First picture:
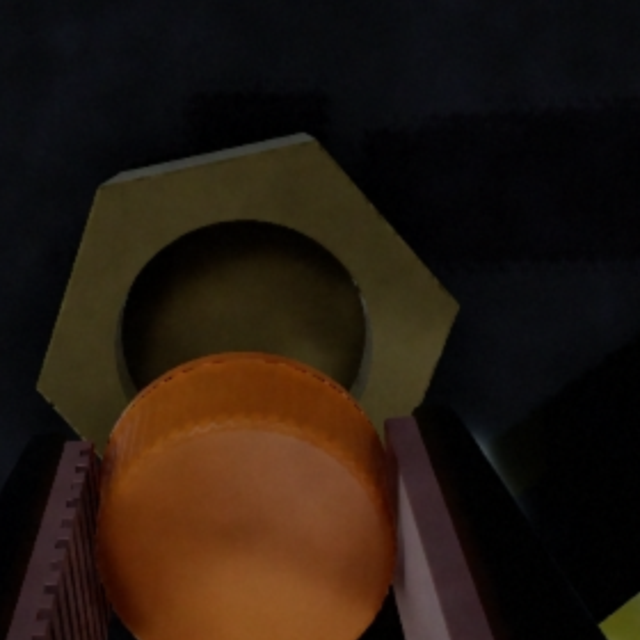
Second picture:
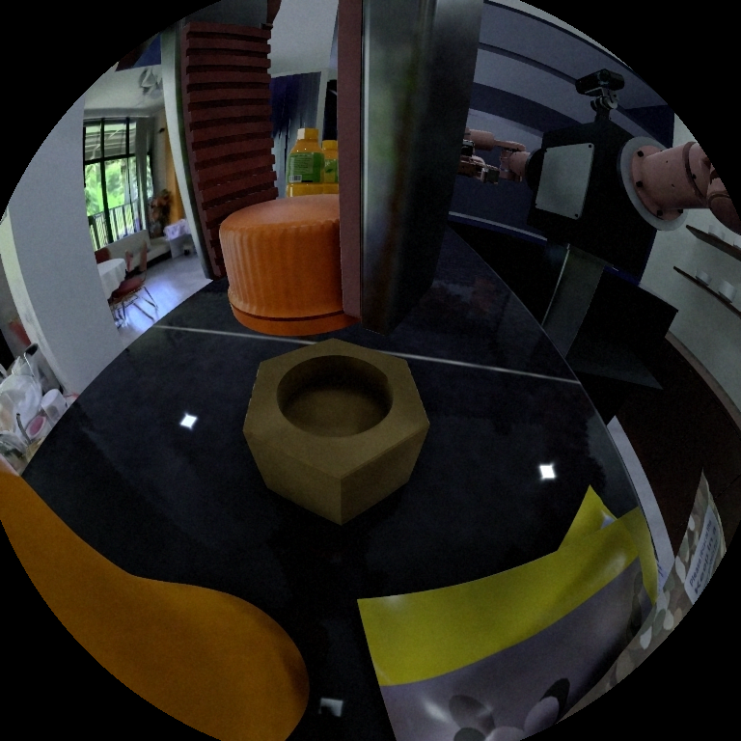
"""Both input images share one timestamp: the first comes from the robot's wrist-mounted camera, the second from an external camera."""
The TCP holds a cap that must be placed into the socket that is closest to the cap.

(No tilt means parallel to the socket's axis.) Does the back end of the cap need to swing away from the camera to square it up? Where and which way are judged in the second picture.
Yes

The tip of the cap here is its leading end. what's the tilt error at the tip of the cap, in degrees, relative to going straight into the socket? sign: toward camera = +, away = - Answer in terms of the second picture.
-5°

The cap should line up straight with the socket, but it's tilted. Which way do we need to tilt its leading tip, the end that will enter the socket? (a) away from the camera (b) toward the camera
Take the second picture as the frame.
b

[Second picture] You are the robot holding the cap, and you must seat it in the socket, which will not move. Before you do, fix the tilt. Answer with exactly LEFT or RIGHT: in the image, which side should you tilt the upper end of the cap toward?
RIGHT

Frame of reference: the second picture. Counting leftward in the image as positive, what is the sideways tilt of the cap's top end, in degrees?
4°

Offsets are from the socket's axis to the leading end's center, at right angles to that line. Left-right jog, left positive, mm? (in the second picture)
-6 mm

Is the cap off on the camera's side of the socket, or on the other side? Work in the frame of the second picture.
the camera's side
